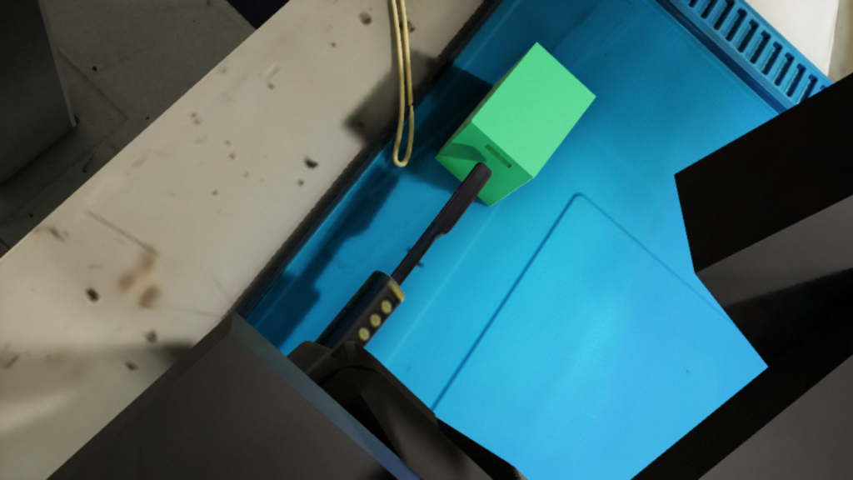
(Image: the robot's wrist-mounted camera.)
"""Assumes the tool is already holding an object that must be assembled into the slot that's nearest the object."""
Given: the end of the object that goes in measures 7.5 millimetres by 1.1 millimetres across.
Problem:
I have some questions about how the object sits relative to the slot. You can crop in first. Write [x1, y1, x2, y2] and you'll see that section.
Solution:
[400, 110, 520, 230]
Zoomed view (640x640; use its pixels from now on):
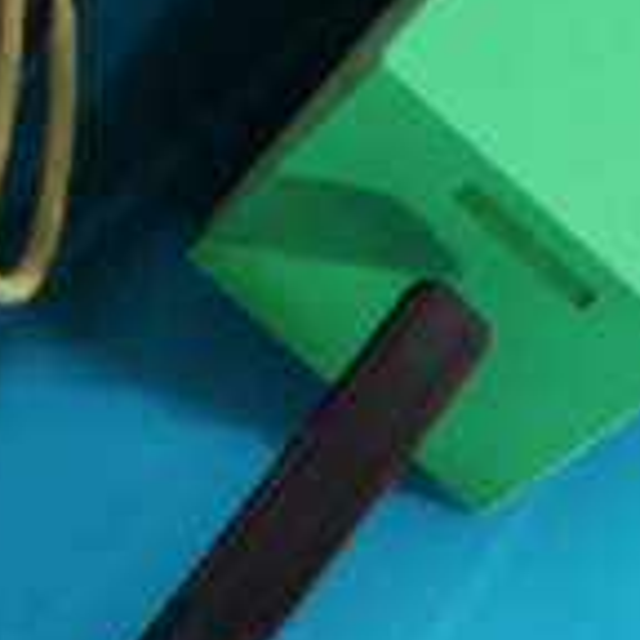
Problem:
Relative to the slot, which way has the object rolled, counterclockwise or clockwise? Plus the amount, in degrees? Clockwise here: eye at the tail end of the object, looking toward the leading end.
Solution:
31° clockwise
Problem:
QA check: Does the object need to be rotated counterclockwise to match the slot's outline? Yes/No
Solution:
Yes
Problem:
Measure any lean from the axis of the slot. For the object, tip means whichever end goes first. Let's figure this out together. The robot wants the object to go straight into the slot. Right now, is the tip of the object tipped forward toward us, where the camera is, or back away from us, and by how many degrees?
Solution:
Forward toward us, 3 degrees.
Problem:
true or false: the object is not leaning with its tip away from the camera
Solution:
true
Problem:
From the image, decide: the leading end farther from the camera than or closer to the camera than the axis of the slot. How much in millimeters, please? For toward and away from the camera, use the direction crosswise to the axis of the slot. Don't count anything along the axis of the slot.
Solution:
2.1 mm farther
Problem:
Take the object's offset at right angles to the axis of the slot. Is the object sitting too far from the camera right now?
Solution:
Yes
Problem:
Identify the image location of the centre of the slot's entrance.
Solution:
[526, 246]
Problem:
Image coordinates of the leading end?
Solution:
[467, 299]
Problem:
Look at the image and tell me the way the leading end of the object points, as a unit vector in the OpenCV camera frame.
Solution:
[0.60, -0.73, 0.33]
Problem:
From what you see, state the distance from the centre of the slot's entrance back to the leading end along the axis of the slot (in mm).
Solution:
3.5
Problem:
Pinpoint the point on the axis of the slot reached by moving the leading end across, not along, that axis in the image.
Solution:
[489, 292]
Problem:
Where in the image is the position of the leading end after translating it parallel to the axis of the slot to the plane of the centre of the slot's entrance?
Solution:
[504, 254]
